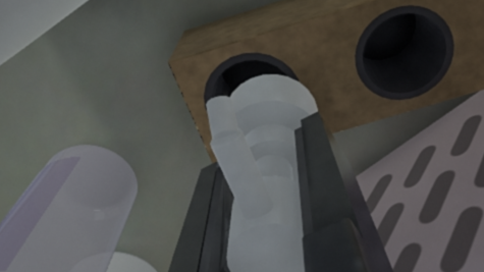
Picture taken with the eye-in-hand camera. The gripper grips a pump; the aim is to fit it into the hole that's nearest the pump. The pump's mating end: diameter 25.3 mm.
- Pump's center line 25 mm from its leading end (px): (271, 167)
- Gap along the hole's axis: 23.2 mm
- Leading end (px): (271, 116)
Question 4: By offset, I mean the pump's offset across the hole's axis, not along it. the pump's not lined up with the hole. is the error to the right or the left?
to the right
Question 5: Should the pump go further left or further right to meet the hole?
left
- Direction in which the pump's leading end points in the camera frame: [-0.03, -0.39, 0.92]
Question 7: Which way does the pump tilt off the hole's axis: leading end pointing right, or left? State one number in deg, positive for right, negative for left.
1
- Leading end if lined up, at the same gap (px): (252, 136)
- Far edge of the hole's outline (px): (254, 137)
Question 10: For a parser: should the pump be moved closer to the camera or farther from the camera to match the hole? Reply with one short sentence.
It should be moved farther from the camera.
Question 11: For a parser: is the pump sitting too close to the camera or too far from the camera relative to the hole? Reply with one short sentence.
It is too close to the camera.
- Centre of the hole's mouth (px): (253, 99)
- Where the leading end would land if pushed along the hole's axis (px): (270, 82)
